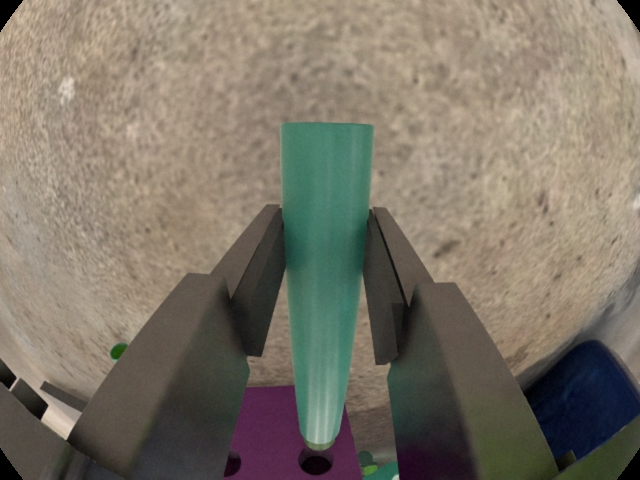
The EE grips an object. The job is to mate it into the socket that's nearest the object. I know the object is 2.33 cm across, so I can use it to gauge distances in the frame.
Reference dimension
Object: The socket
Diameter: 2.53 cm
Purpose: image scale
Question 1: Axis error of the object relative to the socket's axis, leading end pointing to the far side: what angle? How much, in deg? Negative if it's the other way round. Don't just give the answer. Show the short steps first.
If it were straight, the object would be seen about 19° from end-on
It's seen about 22° from end-on
Its back end leans 22 - 19 = 3° to the far side, so its leading end points to the near side
Answer: -3

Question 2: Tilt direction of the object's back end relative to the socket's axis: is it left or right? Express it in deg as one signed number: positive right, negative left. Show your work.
Leading end at x=319, y=437
50 mm back along its center line: x=320, y=402
If it were straight, that would be at x=319, y=405
The difference has a component of 1.4 px right
At about 2.05 px/mm, that's 1.4 / 2.05 = 0.7 mm
Its back end leans asin(0.7 / 50) = 1° that way, so its leading end points left
Answer: +1

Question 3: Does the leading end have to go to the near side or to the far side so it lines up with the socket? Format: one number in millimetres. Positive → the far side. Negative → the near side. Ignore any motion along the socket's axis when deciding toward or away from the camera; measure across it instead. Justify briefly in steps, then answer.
Leading end at x=319, y=437, socket at x=315, y=459
Gap along the axis ≈ 31.2 mm
Pushed straight in, it lands at x=319, y=450
Its miss has a component of 9.4 px to the far side
Scale that way ≈ 1.2 px/mm
Offset = 9.4 / 1.2 = 7.8 mm
Answer: -7.8

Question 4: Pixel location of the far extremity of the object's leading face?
x=318, y=424

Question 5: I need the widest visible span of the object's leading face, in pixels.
32

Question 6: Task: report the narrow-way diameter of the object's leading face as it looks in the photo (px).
27

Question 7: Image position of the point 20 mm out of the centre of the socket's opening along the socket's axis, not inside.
x=315, y=452
